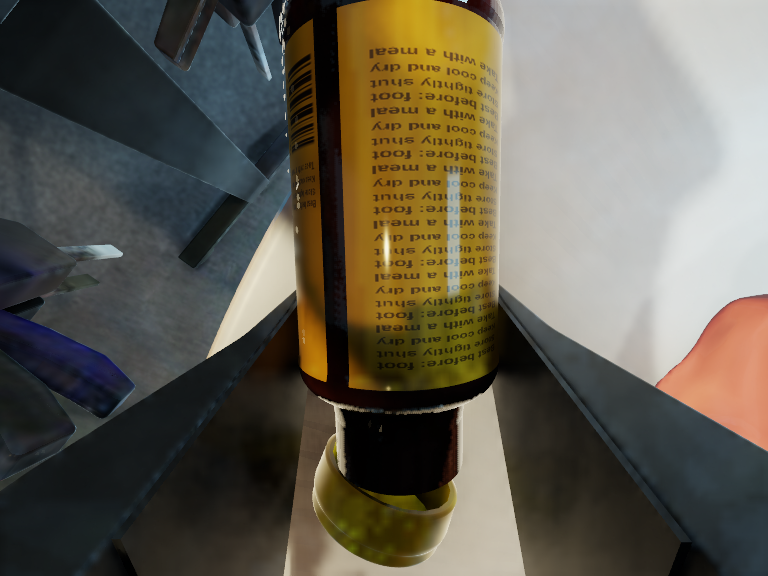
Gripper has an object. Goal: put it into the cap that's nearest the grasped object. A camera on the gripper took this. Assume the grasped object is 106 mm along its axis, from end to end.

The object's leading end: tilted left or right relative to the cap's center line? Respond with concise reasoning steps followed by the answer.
Leading end at (399, 453)
50 mm back along its center line: (396, 264)
If it were straight, that would be at (463, 275)
The difference has a component of 65.1 px left
At about 3.96 px/mm, that's 65.1 / 3.96 = 16.4 mm
Its back end leans asin(16.4 / 50) = 19° that way, so its leading end points right
So: right

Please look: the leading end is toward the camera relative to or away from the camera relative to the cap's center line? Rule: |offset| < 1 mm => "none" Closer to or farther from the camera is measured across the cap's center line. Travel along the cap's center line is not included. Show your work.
Leading end at (399, 453), cap at (391, 465)
Gap along the axis ≈ 8.7 mm
Pushed straight in, it lands at (388, 483)
Its miss has a component of 17.5 px toward the camera
Scale that way ≈ 1.87 px/mm
Offset = 17.5 / 1.87 = 9.4 mm
So: toward

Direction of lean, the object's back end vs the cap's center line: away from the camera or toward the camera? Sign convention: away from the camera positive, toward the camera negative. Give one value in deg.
-8
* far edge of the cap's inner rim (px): (400, 441)
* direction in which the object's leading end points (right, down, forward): [0.02, 0.99, 0.12]
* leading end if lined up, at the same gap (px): (401, 438)
